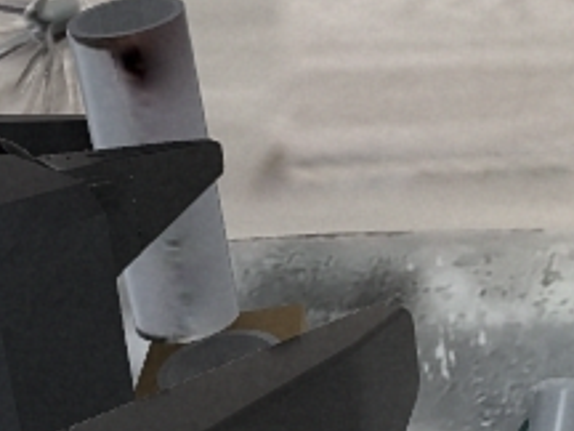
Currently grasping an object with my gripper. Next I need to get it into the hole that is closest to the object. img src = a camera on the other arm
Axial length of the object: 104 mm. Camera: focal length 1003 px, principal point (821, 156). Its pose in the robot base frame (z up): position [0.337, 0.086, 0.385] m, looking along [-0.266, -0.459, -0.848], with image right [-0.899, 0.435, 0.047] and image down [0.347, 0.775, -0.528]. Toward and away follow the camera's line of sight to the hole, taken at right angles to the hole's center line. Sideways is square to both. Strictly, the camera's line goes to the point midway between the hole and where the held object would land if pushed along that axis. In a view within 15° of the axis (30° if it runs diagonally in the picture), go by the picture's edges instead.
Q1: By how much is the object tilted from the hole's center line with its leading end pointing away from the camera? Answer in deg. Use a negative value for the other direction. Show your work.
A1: If it were straight, the object would be seen about 62° from end-on
It's seen about 61° from end-on
Its back end leans 62 - 61 = 1° toward the camera, so its leading end points away from the camera
Answer: 1
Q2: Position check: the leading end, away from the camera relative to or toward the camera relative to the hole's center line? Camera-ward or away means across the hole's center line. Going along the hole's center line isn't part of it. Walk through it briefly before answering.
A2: Leading end at (188, 319), hole at (221, 362)
Gap along the axis ≈ 9.8 mm
Pushed straight in, it lands at (193, 344)
Its miss has a component of 23.4 px away from the camera
Scale that way ≈ 1.53 px/mm
Offset = 23.4 / 1.53 = 15.3 mm
Answer: Away
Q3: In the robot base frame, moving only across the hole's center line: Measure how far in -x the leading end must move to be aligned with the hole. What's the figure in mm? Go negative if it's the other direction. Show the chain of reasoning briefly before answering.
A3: Move right ≈ 6.5 mm, along [-0.94, -0.01, -0.33]
Move away from the camera ≈ -15.3 mm, along [0.18, -0.85, -0.49]
x: 6.5 × -0.94 + -15.3 × 0.18 = -8.9 mm
Answer: 8.9
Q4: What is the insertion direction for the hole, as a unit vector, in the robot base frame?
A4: [0.28, 0.52, -0.81]
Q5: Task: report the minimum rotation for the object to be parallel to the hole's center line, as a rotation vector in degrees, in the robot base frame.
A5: [1, 0, 0]
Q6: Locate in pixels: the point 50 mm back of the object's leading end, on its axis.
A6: (159, 178)
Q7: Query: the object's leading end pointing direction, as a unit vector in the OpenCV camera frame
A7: [-0.07, 0.92, 0.38]
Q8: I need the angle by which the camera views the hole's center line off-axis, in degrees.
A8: 60°
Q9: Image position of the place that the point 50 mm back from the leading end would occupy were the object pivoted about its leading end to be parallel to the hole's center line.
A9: (159, 177)
